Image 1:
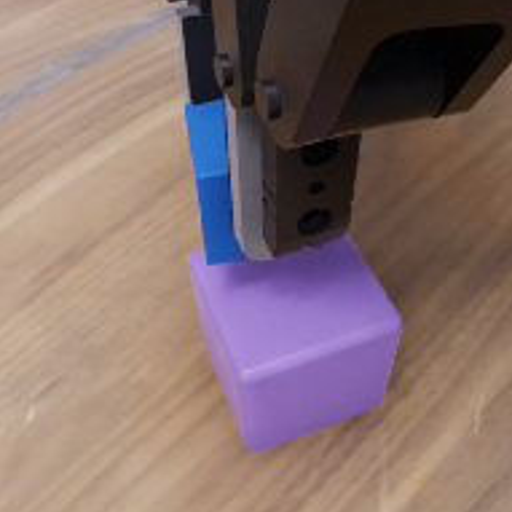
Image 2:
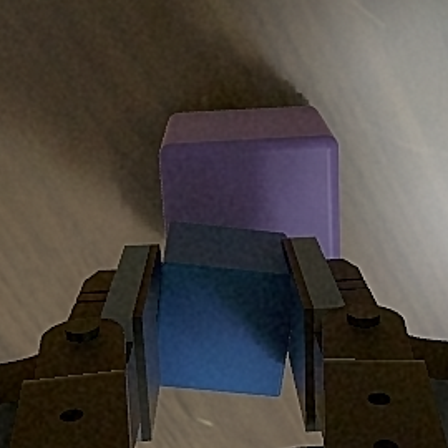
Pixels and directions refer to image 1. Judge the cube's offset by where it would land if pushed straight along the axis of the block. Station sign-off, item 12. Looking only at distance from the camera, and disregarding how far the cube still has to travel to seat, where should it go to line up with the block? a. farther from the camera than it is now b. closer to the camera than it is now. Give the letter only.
b
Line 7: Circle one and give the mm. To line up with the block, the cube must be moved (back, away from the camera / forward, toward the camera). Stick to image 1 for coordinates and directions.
Forward, toward the camera, 5.5 mm
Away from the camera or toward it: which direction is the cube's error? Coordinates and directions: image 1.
Away from the camera.
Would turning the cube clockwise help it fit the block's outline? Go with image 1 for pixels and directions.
No.
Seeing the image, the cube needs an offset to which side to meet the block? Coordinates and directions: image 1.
The right
